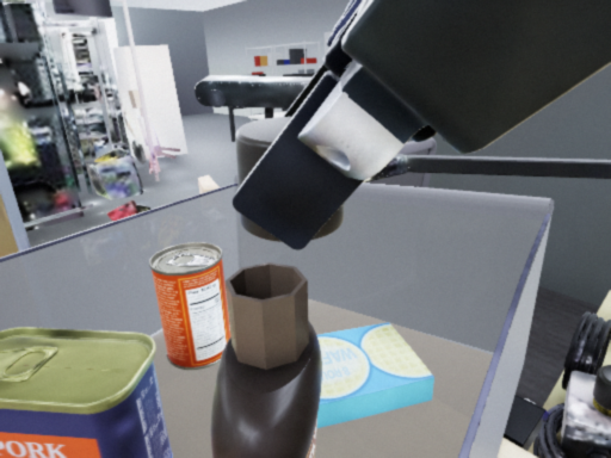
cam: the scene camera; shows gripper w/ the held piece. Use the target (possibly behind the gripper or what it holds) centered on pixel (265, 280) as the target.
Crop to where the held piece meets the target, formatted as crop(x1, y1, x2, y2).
crop(190, 120, 400, 330)
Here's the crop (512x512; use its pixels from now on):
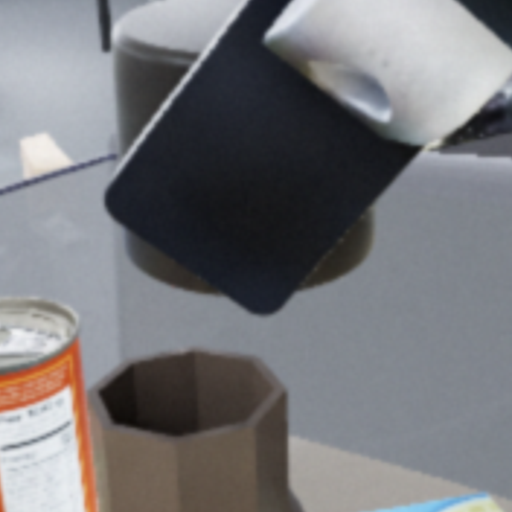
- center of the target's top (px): (185,390)
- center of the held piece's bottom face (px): (249,236)
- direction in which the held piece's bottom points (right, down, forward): [0.01, 0.88, 0.47]
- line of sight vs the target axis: 62°
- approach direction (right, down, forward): [0.03, 0.93, 0.37]
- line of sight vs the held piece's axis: 64°
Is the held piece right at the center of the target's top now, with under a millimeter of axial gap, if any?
no
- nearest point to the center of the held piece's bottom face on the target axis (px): (174,246)
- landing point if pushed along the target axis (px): (255,377)
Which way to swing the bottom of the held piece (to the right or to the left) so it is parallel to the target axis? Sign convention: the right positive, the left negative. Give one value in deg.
0
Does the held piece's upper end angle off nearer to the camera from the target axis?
yes
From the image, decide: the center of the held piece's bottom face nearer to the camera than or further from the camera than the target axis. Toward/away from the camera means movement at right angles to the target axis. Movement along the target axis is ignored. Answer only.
further
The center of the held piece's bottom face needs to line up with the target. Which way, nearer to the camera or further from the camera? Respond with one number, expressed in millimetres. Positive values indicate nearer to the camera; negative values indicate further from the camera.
2.1
